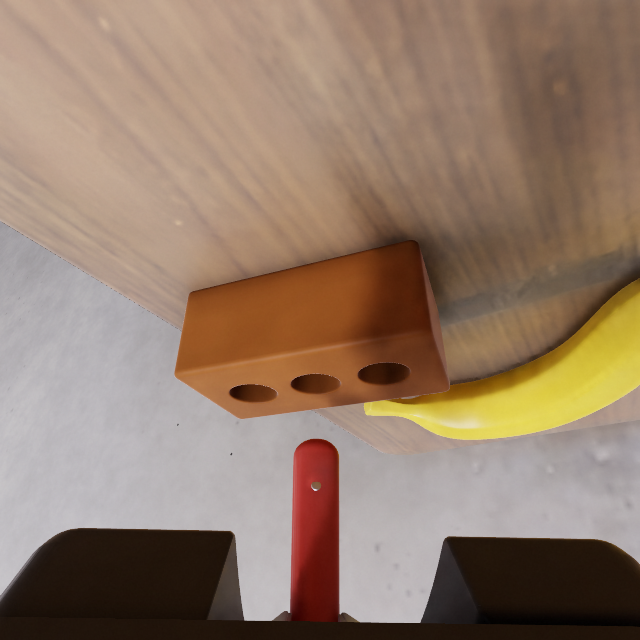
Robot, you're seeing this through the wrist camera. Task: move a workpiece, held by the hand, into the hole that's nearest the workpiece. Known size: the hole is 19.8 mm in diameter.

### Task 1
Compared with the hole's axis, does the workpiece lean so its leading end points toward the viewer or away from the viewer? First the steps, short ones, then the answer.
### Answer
If it were straight, the workpiece would be seen about 73° from end-on
It's seen about 67° from end-on
Its tail end leans 73 - 67 = 6° toward the viewer, so its leading end points away from the viewer
Answer: Away
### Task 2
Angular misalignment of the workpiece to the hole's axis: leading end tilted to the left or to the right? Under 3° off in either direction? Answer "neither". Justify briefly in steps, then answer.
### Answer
Leading end at (316, 441)
30 mm back along its center line: (315, 527)
If it were straight, that would be at (317, 529)
The difference has a component of 1.7 px to the left
At about 2.97 px/mm, that's 1.7 / 2.97 = 0.6 mm
Its tail end leans asin(0.6 / 30) = 1° that way, so its leading end points to the right
Answer: neither
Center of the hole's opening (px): (315, 384)
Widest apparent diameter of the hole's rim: 50 px
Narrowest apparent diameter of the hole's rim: 20 px
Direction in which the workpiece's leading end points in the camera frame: [0.01, -0.79, 0.61]
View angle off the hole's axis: 66°
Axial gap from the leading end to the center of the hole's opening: 23.1 mm
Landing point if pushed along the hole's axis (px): (315, 384)
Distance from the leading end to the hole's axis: 0.0 mm
